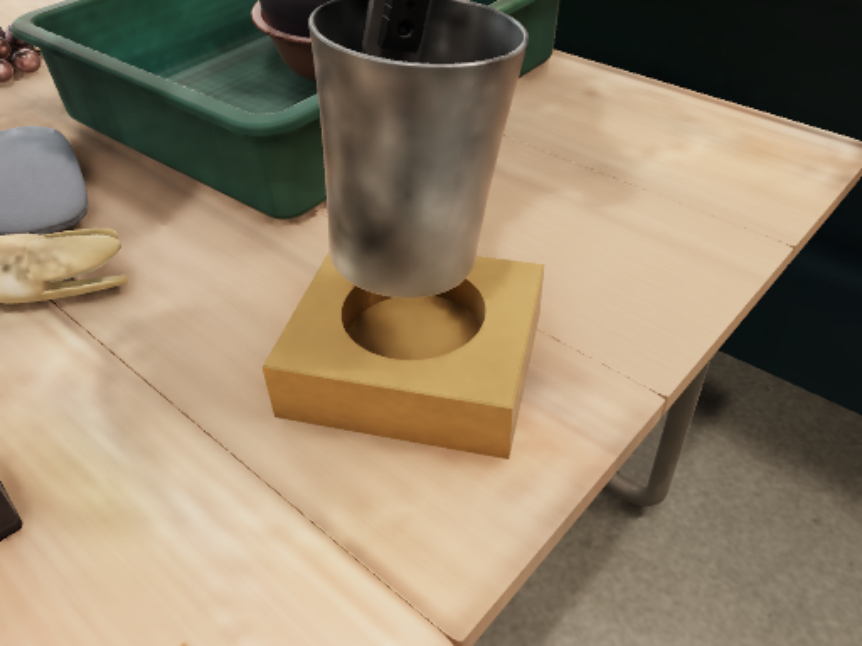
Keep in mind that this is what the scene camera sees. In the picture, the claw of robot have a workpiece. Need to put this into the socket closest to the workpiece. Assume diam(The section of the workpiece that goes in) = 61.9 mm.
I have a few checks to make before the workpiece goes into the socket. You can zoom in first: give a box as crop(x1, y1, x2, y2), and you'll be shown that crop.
crop(90, 80, 610, 600)
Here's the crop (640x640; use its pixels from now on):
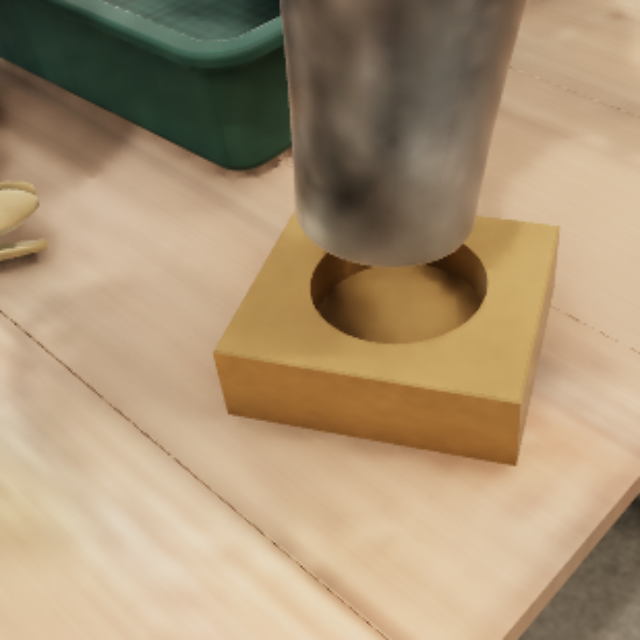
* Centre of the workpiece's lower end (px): (385, 217)
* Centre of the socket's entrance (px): (398, 281)
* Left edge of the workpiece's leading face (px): (297, 214)
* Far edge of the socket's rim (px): (395, 227)
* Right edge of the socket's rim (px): (487, 276)
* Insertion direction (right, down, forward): [0.03, 0.74, 0.67]
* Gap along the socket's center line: 37 mm
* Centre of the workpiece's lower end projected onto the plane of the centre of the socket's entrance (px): (390, 297)
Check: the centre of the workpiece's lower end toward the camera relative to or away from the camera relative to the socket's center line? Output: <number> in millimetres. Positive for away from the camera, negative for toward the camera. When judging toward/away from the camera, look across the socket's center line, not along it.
-9
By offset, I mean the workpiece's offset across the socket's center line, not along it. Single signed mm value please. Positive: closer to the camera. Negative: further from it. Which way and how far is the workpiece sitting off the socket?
9
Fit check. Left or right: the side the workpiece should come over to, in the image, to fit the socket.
Right
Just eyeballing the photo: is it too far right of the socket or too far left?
It's too far left.
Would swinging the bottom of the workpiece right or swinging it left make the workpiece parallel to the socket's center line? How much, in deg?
Right, 6 degrees
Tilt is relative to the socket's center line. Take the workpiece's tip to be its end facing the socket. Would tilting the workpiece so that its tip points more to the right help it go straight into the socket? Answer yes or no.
yes
